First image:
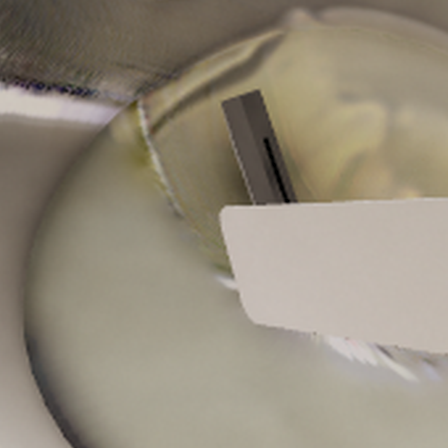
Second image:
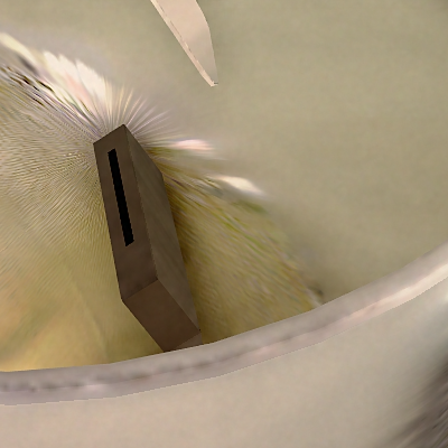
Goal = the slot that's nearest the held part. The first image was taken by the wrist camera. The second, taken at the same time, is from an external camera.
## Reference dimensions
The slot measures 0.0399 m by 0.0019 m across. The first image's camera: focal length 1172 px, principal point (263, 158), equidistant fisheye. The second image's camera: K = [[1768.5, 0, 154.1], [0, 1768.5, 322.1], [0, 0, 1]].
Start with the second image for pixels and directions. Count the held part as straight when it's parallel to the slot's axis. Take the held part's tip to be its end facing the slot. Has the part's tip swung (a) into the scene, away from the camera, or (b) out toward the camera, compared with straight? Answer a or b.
b
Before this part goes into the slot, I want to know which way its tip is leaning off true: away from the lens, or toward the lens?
Toward the lens
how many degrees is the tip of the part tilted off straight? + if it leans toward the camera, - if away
+2°
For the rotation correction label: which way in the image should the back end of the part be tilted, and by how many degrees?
Left, 2°
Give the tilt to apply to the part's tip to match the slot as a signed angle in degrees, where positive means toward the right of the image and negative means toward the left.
+2°
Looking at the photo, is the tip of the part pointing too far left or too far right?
It's pointing too far left.
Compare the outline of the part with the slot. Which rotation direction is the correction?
Counterclockwise
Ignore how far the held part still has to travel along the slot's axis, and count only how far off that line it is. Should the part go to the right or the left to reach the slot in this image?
The left
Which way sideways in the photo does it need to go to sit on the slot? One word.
left
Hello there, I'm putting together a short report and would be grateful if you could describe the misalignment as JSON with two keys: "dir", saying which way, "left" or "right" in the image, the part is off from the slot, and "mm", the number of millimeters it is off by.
{"dir": "right", "mm": 32}
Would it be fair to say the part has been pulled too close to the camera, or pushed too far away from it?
pushed
